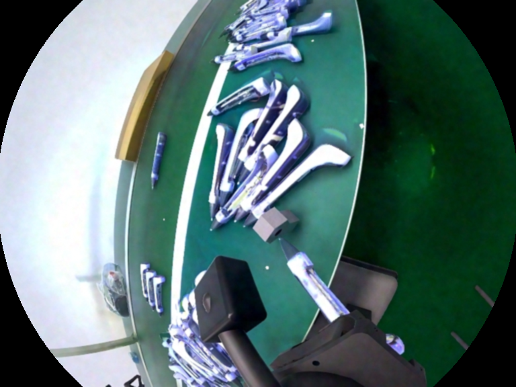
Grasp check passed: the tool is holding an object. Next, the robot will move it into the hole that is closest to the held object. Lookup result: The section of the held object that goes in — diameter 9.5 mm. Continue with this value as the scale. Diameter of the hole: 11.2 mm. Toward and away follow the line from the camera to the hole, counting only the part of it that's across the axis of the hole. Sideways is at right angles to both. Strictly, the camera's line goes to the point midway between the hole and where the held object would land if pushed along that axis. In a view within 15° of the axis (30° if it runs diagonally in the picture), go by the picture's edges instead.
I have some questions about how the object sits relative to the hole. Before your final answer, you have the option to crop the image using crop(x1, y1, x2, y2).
crop(240, 190, 340, 290)
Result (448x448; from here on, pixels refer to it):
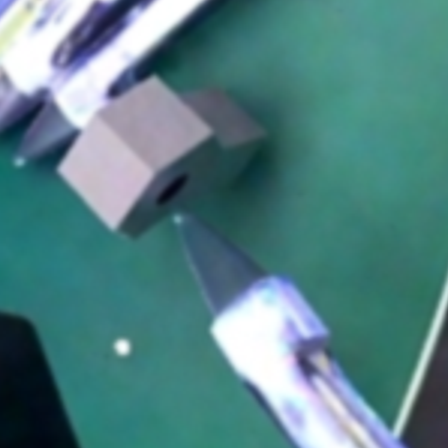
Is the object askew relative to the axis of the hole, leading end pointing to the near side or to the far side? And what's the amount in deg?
Far side, 12°
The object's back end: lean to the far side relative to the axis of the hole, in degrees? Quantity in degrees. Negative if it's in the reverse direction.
-12
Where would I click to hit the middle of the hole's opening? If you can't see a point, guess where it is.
(172, 189)
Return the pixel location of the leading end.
(174, 205)
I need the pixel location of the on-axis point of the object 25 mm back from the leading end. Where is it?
(232, 276)
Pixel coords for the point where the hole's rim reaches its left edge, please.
(156, 204)
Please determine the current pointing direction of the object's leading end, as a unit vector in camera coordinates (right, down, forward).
[-0.50, -0.57, 0.65]
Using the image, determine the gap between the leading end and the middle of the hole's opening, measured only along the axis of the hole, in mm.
3.6 mm
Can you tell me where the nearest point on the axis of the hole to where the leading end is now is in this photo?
(181, 199)
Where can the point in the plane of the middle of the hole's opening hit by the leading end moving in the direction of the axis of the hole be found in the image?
(165, 196)
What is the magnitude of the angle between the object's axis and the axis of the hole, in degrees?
13°
